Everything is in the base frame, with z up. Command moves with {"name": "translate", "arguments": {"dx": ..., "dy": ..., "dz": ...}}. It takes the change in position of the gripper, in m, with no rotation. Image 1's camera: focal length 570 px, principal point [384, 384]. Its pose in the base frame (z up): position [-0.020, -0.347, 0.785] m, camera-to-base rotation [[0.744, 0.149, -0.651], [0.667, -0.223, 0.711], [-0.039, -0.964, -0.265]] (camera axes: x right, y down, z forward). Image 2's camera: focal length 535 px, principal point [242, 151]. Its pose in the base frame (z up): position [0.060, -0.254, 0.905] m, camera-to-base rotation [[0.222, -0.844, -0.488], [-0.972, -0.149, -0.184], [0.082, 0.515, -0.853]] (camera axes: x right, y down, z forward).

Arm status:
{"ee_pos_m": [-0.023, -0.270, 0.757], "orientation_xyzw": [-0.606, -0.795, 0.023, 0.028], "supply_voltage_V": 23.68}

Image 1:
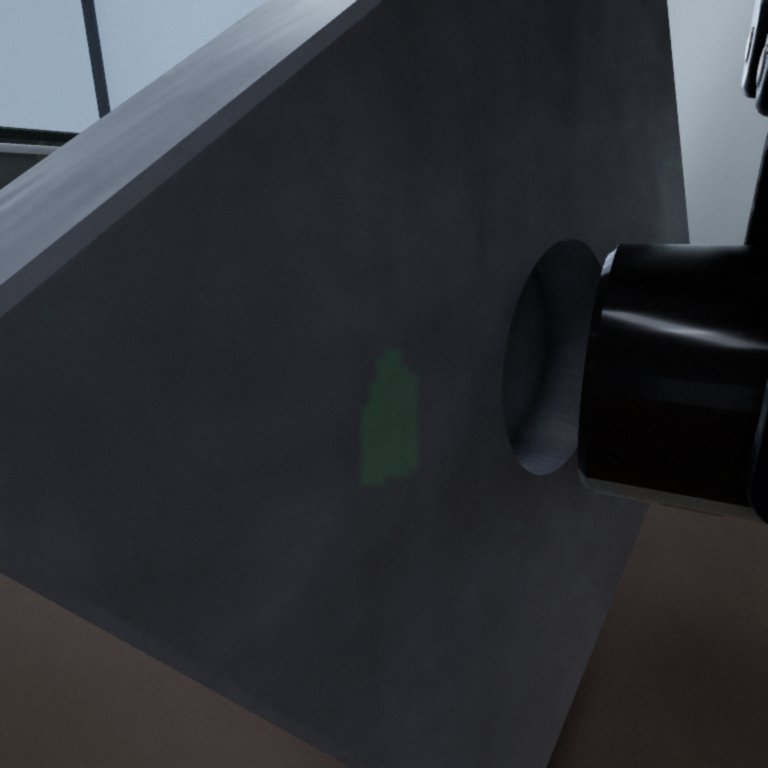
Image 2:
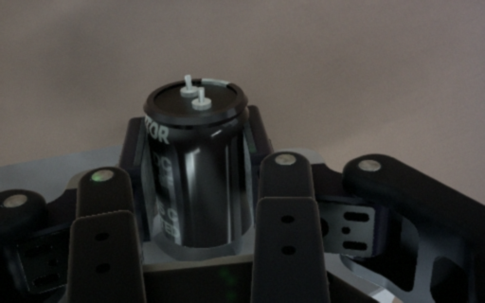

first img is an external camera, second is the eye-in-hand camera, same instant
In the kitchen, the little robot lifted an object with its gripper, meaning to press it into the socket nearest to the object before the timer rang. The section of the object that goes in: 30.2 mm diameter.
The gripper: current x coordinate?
-0.023 m
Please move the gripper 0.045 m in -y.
{"name": "translate", "arguments": {"dx": 0.000, "dy": -0.045, "dz": 0.000}}
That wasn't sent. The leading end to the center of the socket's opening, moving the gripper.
{"name": "translate", "arguments": {"dx": -0.005, "dy": 0.002, "dz": 0.000}}
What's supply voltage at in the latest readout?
23.68 V
